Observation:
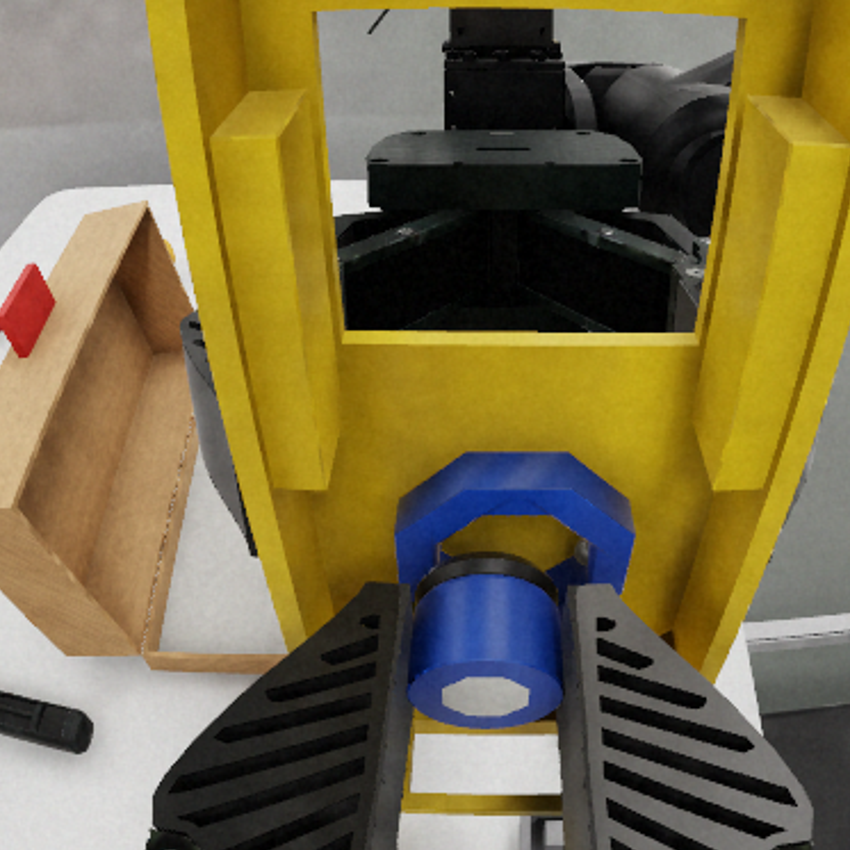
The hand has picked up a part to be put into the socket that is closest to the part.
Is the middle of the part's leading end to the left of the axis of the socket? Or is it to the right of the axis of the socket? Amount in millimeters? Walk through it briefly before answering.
Leading end at [486, 587], socket at [512, 569]
Gap along the axis ≈ 1.9 mm
Pushed straight in, it lands at [486, 578]
Its miss has a component of 26.2 px to the left
Scale that way ≈ 6.45 px/mm
Offset = 26.2 / 6.45 = 4.1 mm
Answer: 4.1 mm left
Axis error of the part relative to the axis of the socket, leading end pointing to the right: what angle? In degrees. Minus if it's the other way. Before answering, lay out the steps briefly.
Leading end at [486, 587]
10 mm back along its center line: [486, 641]
If it were straight, that would be at [486, 640]
The difference has a component of 0.5 px to the left
At about 6.85 px/mm, that's 0.5 / 6.85 = 0.1 mm
Its back end leans asin(0.1 / 10) = 1° that way, so its leading end points to the right
Answer: 1
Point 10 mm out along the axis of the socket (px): [514, 621]
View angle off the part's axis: 55 degrees
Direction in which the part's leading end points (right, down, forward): [0.04, -0.54, 0.84]
